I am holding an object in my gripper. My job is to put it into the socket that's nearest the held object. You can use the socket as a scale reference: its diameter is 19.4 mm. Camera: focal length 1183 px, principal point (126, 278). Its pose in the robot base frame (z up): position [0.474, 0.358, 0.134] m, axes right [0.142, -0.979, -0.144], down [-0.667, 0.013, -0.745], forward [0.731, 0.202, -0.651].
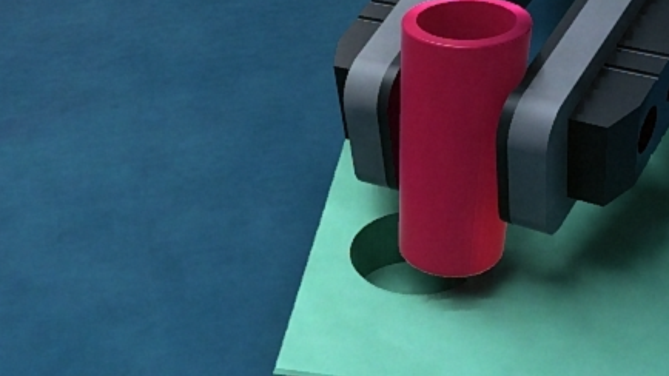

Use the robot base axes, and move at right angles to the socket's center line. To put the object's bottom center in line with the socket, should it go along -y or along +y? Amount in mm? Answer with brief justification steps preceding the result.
Move right ≈ -5.0 mm, along [-0.07, -1.00, 0.00]
Move farther from the camera ≈ 4.9 mm, along [1.00, -0.07, 0.00]
y: -5.0 × -1.0 + 4.9 × -0.07 = 4.7 mm
Final answer: 4.7 mm +y
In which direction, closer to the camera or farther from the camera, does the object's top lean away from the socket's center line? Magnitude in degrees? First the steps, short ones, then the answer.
If it were straight, the object would be seen about 50° from end-on
It's seen about 56° from end-on
Its top leans 56 - 50 = 6° farther from the camera, so its bottom points closer to the camera
Final answer: 6 degrees farther
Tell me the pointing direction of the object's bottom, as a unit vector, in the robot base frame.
[-0.11, 0.03, -0.99]
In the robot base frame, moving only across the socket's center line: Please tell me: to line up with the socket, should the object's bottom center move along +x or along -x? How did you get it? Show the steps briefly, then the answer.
Move right ≈ -5.0 mm, along [-0.07, -1.00, 0.00]
Move farther from the camera ≈ 4.9 mm, along [1.00, -0.07, 0.00]
x: -5.0 × -0.07 + 4.9 × 1.0 = 5.2 mm
Final answer: +x
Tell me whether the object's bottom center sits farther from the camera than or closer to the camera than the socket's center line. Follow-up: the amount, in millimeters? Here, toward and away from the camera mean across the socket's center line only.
4.9 mm closer
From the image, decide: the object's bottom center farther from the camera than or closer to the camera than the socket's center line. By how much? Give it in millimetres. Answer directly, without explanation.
4.9 mm closer
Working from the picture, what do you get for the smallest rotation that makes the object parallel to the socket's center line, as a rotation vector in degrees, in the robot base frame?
[-2, -6, 0]
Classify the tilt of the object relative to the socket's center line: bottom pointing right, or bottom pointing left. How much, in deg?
1 degree left
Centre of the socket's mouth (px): (415, 251)
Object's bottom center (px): (450, 251)
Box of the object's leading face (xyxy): [398, 223, 502, 280]
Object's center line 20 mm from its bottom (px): (458, 128)
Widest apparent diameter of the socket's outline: 133 px
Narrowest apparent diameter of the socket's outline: 84 px
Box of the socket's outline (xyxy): [349, 211, 482, 295]
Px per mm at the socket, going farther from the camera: 4.3
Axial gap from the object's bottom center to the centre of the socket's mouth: 4.4 mm
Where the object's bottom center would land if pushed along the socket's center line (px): (449, 274)
